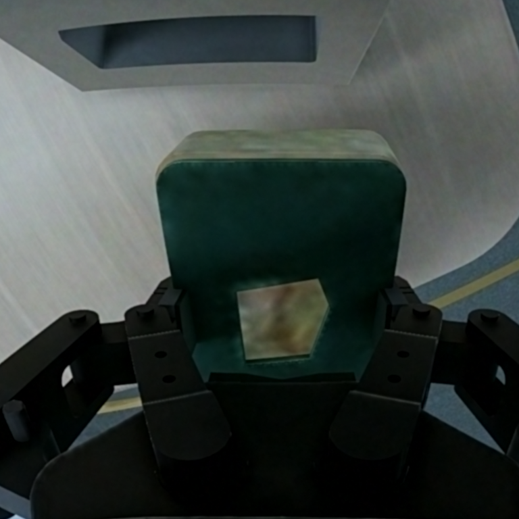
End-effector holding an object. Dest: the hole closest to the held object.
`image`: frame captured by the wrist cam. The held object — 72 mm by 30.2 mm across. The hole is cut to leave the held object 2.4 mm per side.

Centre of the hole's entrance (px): (191, 43)
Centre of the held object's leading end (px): (279, 140)
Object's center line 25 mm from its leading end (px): (280, 217)
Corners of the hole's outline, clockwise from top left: (51, 31), (326, 15), (315, 62), (98, 69)
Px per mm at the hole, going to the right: 3.3
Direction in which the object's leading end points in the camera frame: [0.00, -0.91, -0.43]
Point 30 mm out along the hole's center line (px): (186, 141)
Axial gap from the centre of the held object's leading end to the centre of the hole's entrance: 29.2 mm
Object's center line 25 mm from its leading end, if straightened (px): (279, 226)
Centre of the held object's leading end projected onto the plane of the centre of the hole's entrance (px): (280, 46)

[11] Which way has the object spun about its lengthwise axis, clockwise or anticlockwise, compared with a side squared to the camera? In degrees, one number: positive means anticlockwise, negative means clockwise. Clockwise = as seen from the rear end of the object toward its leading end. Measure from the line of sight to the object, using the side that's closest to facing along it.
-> 0.9

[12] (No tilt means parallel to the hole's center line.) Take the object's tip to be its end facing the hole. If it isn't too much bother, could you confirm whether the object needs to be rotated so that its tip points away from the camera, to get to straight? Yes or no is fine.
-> Yes

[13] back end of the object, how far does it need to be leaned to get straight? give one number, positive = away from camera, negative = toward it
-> -26.7°

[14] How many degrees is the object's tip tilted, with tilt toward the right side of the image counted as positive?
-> -3.8°

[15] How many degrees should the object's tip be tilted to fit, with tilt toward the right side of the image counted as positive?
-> 3.8°

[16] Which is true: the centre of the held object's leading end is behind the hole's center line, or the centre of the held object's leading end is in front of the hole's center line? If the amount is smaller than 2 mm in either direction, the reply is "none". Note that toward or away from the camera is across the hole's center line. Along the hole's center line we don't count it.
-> none
